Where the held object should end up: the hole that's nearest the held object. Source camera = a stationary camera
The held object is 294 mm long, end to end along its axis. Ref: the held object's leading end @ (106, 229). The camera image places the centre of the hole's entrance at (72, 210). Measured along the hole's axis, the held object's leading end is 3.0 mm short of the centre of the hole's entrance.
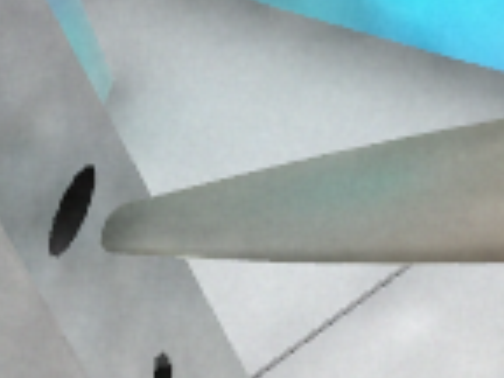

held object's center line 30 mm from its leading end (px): (393, 201)
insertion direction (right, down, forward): [-0.88, 0.00, 0.47]
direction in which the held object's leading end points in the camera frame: [-0.92, 0.05, 0.38]
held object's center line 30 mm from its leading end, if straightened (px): (382, 213)
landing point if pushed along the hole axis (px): (79, 231)
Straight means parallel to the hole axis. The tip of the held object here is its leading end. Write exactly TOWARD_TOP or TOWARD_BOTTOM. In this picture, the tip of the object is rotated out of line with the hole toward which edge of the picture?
TOWARD_BOTTOM
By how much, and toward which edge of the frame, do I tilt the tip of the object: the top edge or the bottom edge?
2° toward the top edge
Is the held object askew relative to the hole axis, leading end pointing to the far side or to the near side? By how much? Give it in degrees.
near side, 6°
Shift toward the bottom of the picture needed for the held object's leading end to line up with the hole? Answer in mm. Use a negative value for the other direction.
-2.1
